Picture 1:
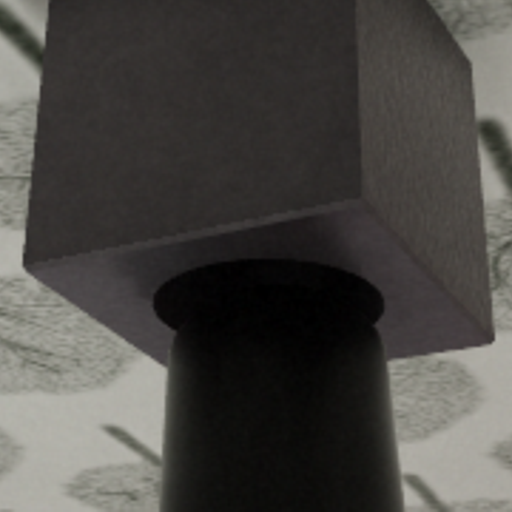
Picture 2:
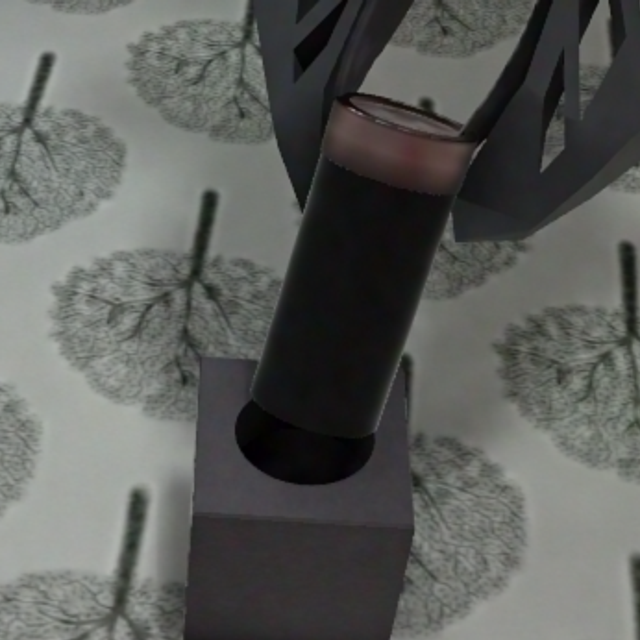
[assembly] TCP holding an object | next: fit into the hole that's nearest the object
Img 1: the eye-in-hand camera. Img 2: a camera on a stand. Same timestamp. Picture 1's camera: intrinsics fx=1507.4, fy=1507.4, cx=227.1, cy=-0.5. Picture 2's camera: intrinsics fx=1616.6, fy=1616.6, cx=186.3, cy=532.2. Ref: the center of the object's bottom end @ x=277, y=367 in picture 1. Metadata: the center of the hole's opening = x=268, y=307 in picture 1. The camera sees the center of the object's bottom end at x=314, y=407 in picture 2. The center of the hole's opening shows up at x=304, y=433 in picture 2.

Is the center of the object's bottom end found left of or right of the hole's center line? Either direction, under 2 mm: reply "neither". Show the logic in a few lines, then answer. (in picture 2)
Leading end at x=314, y=407, hole at x=304, y=433
Gap along the axis ≈ 6.0 mm
Pushed straight in, it lands at x=310, y=434
Its miss has a component of 5.3 px right
Scale that way ≈ 6.4 px/mm
Offset = 5.3 / 6.4 = 0.8 mm
=> neither

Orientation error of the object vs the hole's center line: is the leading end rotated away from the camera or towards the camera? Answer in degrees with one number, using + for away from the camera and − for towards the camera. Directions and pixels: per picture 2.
-24

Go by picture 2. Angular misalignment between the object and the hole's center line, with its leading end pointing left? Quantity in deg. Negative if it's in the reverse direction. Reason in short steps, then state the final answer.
Leading end at x=314, y=407
30 mm back along its center line: x=373, y=222
If it were straight, that would be at x=336, y=254
The difference has a component of 32.9 px right
At about 7.02 px/mm, that's 32.9 / 7.02 = 4.7 mm
Its tail end leans asin(4.7 / 30) = 9° that way, so its leading end points left
=> 9

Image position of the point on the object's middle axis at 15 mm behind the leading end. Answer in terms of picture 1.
x=281, y=496

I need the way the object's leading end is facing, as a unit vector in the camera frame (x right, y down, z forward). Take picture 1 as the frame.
[0.01, -0.51, 0.86]

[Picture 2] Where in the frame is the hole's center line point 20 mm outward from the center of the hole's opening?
x=318, y=338

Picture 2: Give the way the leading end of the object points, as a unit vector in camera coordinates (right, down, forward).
[-0.25, 0.87, 0.43]

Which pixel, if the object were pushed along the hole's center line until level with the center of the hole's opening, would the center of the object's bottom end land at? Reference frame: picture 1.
x=277, y=306
